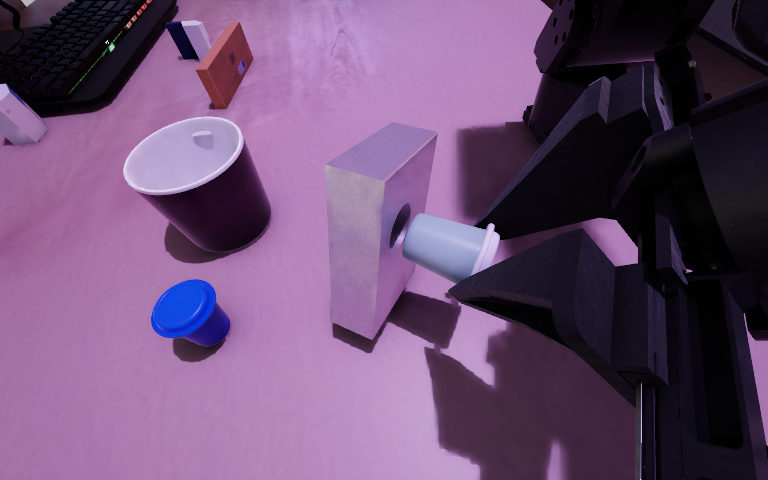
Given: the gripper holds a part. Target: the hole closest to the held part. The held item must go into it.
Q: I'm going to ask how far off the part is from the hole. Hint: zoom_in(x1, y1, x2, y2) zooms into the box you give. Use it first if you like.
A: zoom_in(370, 160, 520, 310)
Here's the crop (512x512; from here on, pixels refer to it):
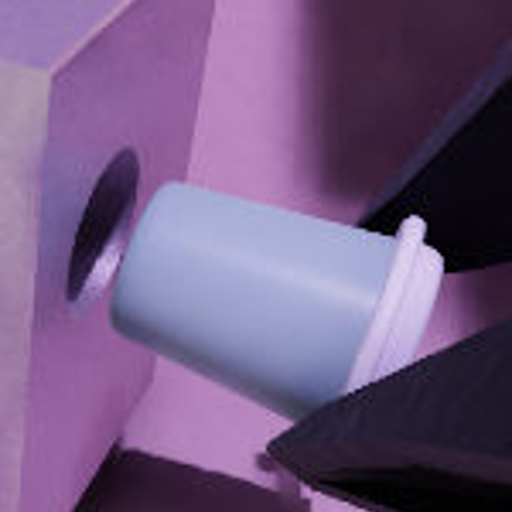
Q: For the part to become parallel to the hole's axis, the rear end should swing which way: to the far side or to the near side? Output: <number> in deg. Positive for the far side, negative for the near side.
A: -5
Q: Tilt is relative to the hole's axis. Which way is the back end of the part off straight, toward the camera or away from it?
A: Away from the camera, by 5°.
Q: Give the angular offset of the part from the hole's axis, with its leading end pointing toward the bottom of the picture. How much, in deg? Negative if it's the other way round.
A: -2
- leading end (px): (137, 255)
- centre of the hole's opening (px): (104, 233)
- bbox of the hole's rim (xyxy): [66, 147, 138, 316]
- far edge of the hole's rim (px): (125, 240)
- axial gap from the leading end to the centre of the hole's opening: 6 mm
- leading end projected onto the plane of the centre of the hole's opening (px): (99, 242)
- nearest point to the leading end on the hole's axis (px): (141, 245)
